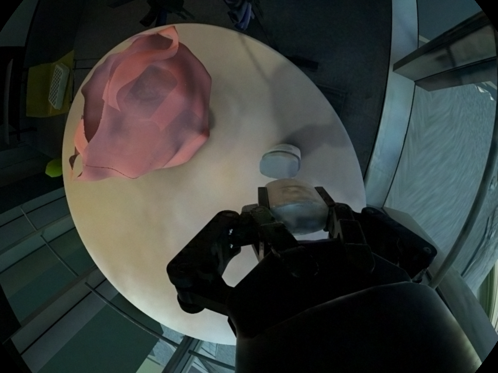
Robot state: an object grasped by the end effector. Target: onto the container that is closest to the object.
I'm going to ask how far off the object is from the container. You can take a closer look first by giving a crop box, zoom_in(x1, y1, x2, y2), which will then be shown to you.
zoom_in(210, 140, 320, 250)
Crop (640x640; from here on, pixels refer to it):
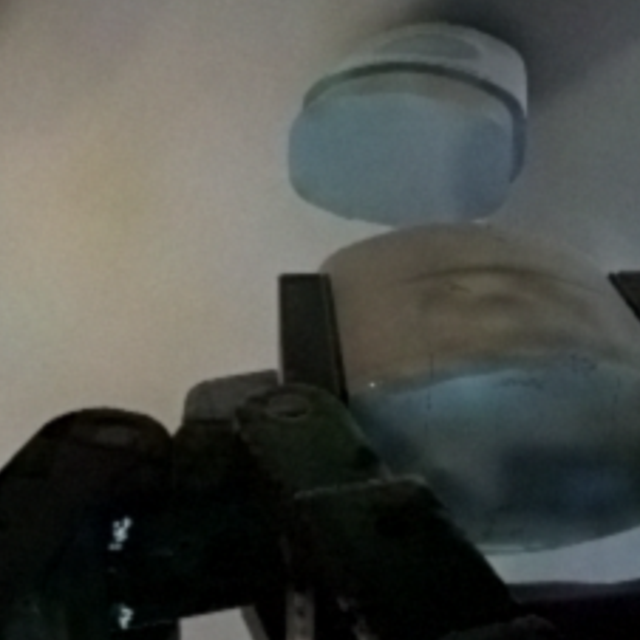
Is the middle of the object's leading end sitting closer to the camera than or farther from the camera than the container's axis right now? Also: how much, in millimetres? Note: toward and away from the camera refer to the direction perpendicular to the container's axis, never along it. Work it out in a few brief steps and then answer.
Leading end at [460, 312], container at [398, 161]
Gap along the axis ≈ 35.6 mm
Pushed straight on, it lands at [472, 246]
Its miss has a component of 57.1 px farther from the camera
Scale that way ≈ 5.37 px/mm
Offset = 57.1 / 5.37 = 10.6 mm
Answer: farther, 10.6 mm
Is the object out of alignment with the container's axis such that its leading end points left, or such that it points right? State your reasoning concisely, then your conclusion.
Leading end at [460, 312]
30 mm back along its center line: [494, 403]
If it were straight, that would be at [444, 391]
The difference has a component of 51.4 px right
At about 7.71 px/mm, that's 51.4 / 7.71 = 6.7 mm
Its back end leans asin(6.7 / 30) = 13° that way, so its leading end points left
Answer: left
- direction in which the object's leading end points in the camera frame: [0.03, -0.36, 0.93]
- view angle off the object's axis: 25°
